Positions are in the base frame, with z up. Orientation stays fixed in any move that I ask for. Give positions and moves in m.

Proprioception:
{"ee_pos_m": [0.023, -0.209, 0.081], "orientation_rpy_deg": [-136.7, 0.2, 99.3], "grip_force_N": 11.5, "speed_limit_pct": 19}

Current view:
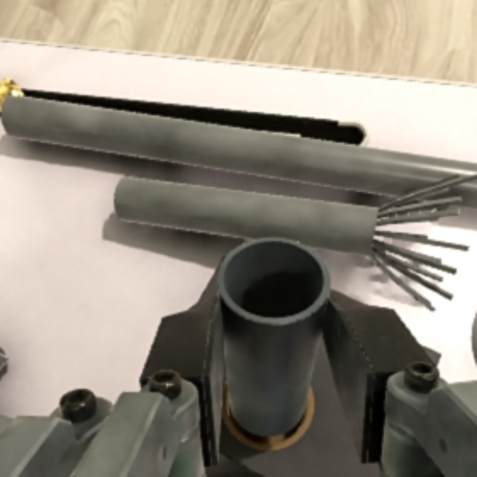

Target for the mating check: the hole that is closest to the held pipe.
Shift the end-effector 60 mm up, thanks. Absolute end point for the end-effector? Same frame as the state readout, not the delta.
[0.023, -0.209, 0.141]
